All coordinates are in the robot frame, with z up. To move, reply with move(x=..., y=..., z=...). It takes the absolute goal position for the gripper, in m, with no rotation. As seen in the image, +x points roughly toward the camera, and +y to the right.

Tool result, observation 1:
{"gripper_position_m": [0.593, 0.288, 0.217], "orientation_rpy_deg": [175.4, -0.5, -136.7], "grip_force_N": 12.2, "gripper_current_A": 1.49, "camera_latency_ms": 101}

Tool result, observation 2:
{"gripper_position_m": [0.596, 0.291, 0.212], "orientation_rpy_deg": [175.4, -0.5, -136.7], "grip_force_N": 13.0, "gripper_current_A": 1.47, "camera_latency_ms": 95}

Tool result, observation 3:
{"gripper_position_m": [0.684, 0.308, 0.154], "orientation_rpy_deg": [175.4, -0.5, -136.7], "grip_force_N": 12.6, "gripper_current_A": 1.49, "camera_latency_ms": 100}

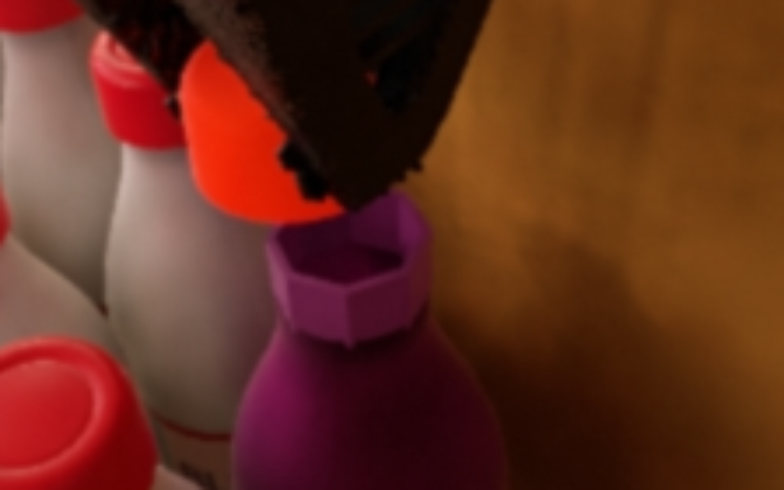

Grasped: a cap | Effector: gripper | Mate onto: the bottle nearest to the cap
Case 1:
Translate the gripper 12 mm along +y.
move(x=0.684, y=0.320, z=0.154)
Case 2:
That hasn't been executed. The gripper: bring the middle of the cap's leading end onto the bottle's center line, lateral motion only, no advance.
move(x=0.688, y=0.315, z=0.154)
